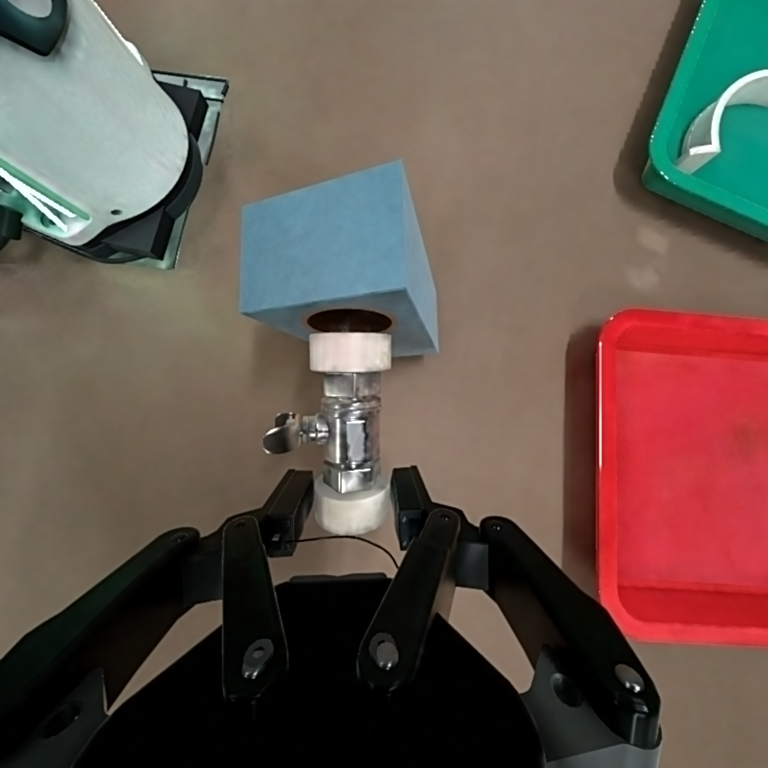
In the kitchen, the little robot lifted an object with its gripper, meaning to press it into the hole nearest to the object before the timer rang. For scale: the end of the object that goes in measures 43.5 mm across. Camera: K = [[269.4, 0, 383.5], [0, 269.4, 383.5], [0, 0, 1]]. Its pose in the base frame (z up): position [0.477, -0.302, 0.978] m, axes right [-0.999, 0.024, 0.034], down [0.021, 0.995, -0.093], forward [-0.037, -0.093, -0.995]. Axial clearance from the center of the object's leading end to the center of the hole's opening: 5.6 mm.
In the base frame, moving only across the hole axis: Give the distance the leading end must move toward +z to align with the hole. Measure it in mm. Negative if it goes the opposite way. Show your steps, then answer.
Move to the right ≈ -0.2 mm, along [-1.00, 0.00, -0.08]
Move further from the camera ≈ -2.0 mm, along [0.08, 0.00, -1.00]
z: -0.2 × -0.08 + -2.0 × -1.0 = 2.0 mm
Answer: 2.0
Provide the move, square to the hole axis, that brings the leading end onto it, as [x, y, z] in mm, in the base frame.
[0.0, 0.0, 2.0]
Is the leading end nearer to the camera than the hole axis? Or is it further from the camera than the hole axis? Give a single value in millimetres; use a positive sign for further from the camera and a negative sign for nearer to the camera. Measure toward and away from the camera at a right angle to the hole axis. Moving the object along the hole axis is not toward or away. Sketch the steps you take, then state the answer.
Leading end at [350, 335], hole at [350, 324]
Gap along the axis ≈ 5.6 mm
Pushed straight in, it lands at [350, 325]
Its miss has a component of 1.1 px further from the camera
Scale that way ≈ 0.58 px/mm
Offset = 1.1 / 0.58 = 1.9 mm
Answer: 1.9
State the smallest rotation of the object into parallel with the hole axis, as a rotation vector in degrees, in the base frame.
[12, 0, 1]
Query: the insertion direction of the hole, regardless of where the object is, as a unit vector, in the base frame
[0.00, -1.00, 0.00]
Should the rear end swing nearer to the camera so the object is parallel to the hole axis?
yes
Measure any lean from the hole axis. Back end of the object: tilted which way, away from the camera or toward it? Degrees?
Away from the camera, 12°
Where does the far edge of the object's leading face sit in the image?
[350, 337]
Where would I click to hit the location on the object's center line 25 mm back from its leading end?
[351, 380]
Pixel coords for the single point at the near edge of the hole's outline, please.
[350, 308]
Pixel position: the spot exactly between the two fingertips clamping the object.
[354, 479]
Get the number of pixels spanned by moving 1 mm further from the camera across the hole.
0.6
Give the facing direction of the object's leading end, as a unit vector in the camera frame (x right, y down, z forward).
[0.00, -0.99, -0.12]
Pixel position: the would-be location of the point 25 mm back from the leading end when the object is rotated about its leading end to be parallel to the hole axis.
[351, 380]
